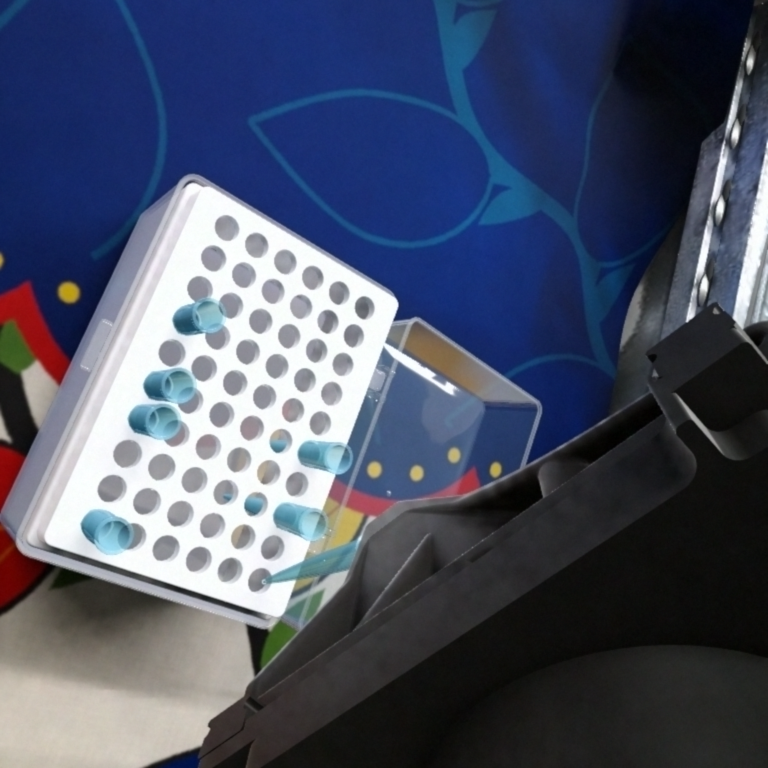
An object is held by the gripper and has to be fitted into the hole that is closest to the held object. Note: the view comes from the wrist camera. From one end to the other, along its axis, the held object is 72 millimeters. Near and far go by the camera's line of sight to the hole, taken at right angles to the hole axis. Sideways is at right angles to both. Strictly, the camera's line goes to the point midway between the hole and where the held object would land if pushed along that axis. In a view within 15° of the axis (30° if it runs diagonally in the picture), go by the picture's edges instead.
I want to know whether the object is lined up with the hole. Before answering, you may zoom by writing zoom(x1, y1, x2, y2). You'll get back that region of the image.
zoom(230, 540, 340, 650)
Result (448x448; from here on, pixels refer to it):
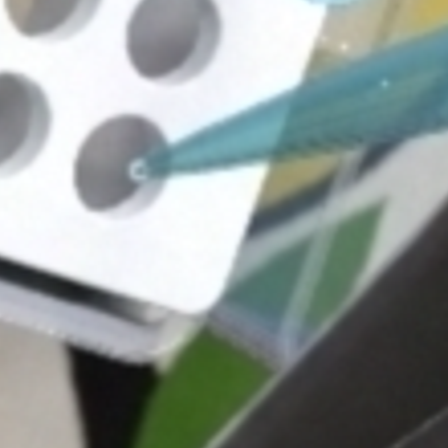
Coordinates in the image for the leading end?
(139, 170)
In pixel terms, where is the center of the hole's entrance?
(122, 168)
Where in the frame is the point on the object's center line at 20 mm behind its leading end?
(287, 126)
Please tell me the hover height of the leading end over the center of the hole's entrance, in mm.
2.9
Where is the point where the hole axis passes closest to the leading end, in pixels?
(138, 176)
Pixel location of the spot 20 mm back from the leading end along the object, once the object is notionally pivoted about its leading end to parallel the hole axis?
(258, 225)
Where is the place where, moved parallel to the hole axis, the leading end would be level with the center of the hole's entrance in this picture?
(123, 163)
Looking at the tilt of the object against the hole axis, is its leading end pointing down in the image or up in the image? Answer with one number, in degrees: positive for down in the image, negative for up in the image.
20.1
